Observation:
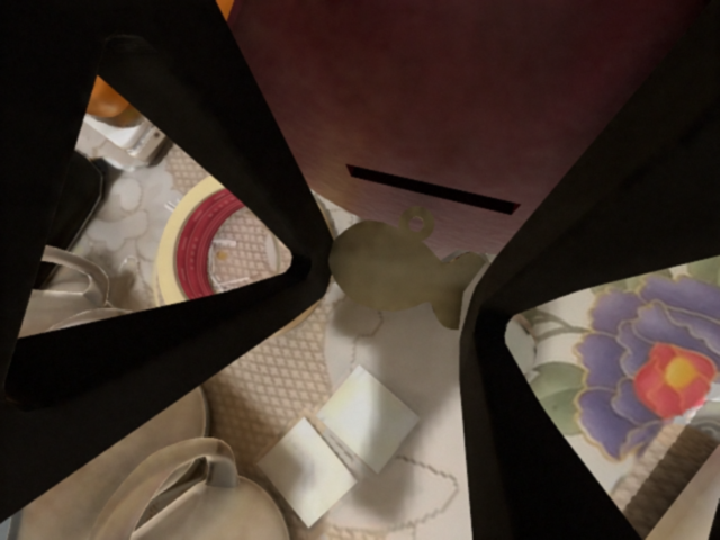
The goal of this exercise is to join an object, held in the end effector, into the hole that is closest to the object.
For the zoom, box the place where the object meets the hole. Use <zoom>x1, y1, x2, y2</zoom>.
<zoom>290, 100, 650, 460</zoom>
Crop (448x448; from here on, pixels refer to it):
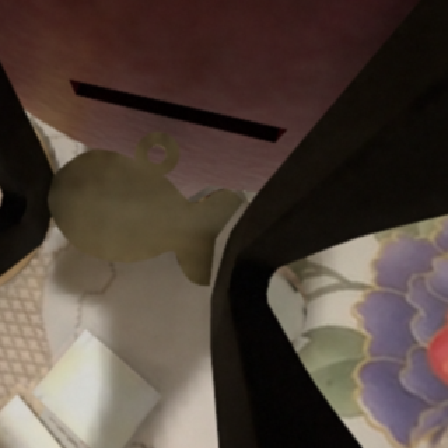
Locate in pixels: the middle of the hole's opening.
(168, 110)
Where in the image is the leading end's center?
(163, 133)
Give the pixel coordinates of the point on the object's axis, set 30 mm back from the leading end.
(122, 264)
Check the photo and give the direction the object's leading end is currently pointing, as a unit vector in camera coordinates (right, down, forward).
[0.28, -0.95, -0.14]
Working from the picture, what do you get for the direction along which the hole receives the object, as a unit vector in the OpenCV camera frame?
[0.34, -0.94, 0.09]
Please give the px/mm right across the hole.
4.7
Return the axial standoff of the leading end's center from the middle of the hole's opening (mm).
5.4 mm
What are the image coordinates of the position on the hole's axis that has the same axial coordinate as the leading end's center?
(160, 133)
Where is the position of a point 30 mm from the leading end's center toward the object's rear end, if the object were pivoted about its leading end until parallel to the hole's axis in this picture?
(117, 267)
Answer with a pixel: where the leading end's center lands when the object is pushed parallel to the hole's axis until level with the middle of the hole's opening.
(171, 110)
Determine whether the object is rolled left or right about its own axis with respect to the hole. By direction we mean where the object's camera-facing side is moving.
right
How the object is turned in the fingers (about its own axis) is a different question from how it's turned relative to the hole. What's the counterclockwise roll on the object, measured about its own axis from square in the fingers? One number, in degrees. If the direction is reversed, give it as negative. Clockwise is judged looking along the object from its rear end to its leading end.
-10
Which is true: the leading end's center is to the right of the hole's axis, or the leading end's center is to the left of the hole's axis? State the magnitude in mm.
right, 0.6 mm
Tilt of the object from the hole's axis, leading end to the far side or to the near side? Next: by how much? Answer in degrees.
near side, 14 deg
